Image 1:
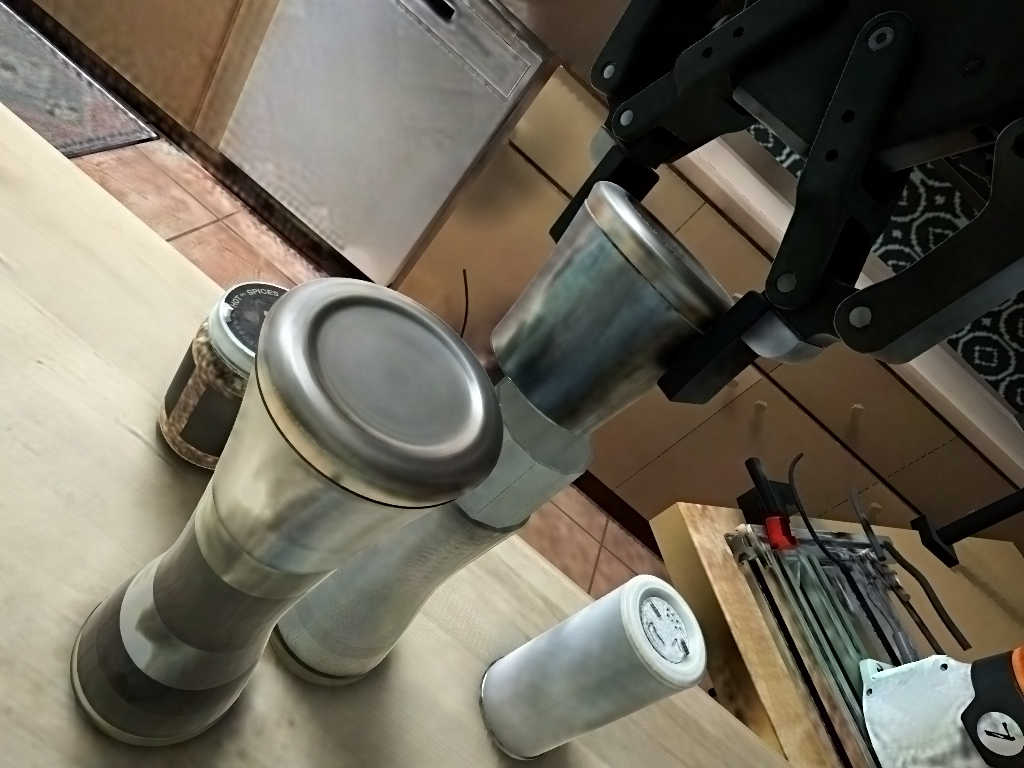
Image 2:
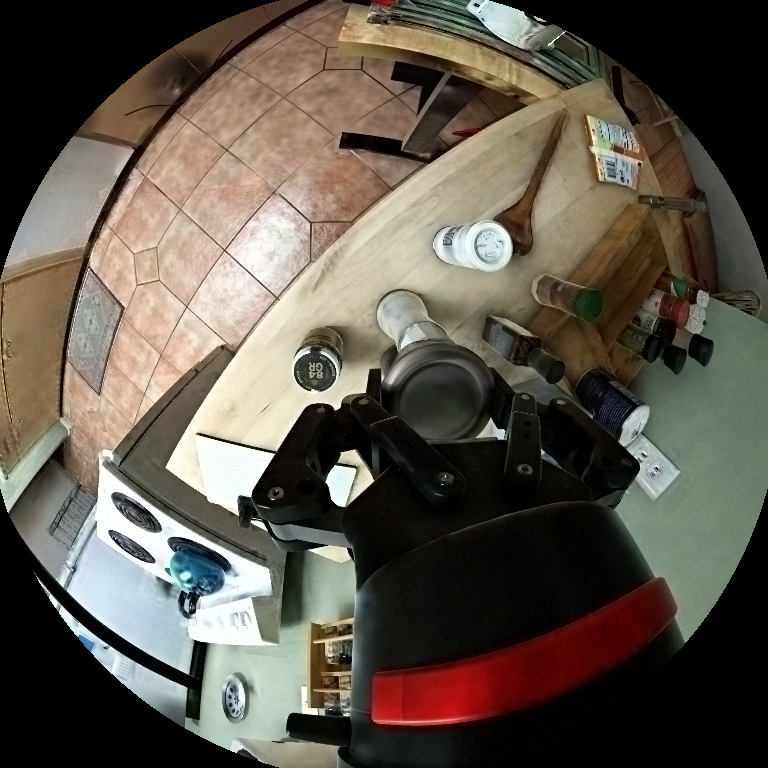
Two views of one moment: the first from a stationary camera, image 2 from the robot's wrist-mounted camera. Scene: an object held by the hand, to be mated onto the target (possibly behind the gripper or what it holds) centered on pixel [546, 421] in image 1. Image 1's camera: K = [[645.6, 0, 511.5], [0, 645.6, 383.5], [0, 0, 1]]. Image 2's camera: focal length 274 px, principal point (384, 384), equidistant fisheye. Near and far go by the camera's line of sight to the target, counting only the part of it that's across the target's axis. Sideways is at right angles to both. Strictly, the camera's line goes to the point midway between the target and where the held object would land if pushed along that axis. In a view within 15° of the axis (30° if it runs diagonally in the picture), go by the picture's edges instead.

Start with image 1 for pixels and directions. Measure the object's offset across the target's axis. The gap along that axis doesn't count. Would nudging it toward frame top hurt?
Yes
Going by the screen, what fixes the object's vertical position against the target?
Bring it lower
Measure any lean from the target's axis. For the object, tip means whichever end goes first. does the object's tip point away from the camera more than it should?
no
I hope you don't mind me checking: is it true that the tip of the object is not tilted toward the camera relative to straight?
No
